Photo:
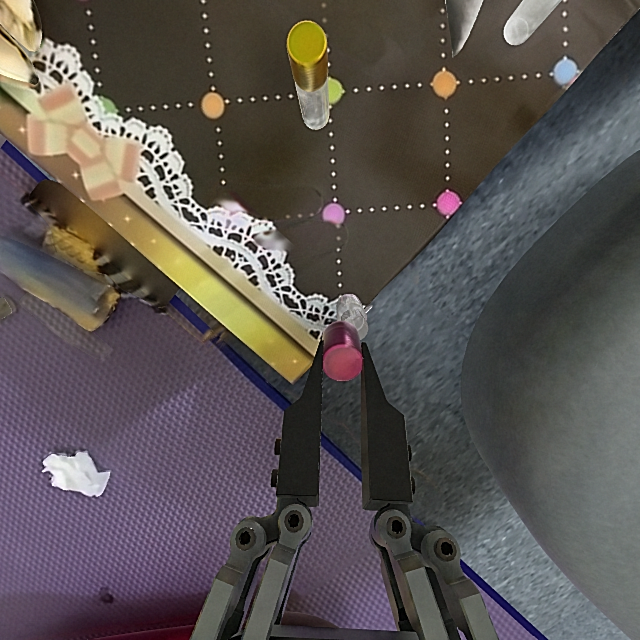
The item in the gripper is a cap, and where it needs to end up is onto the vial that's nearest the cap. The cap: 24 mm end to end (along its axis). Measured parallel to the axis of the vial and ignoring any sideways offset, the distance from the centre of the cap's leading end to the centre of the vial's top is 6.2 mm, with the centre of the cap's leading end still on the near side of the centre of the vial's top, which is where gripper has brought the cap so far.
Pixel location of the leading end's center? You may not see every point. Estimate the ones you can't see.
[340, 337]

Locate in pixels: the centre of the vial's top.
[354, 328]

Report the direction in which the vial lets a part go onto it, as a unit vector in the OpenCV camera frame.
[0.03, -0.17, 0.98]

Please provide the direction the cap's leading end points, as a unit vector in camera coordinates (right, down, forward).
[0.02, -0.39, 0.92]

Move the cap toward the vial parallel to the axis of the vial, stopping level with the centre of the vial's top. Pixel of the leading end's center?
[340, 334]

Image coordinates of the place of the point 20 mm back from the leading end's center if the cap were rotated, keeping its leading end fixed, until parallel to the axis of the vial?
[342, 348]

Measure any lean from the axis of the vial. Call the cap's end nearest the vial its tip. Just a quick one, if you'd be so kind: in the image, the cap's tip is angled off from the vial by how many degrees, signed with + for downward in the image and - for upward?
-13°

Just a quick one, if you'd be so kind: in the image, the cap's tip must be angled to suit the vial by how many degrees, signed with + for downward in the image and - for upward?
+13°

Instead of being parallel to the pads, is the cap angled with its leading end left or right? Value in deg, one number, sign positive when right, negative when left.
-1

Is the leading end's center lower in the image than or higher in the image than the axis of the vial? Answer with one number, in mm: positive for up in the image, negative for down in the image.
-3.1

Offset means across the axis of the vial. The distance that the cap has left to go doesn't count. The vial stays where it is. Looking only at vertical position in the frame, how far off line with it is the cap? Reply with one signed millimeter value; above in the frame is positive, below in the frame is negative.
-3.1 mm
